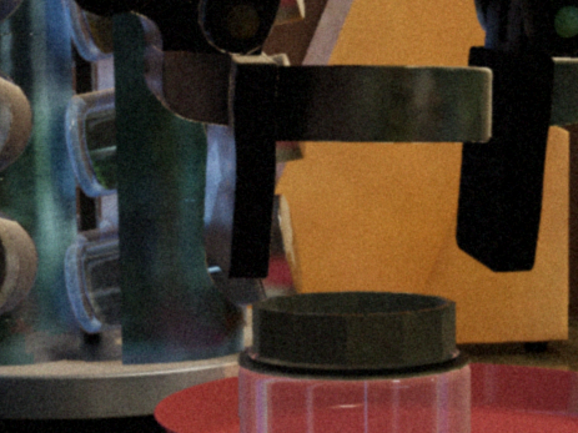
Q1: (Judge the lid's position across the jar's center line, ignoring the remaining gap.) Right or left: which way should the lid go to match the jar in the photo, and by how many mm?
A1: Left, 3 mm
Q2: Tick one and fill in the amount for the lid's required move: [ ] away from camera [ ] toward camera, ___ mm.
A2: Away from camera, 10 mm
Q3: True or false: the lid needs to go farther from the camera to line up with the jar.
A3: True
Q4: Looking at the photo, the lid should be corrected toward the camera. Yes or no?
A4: No
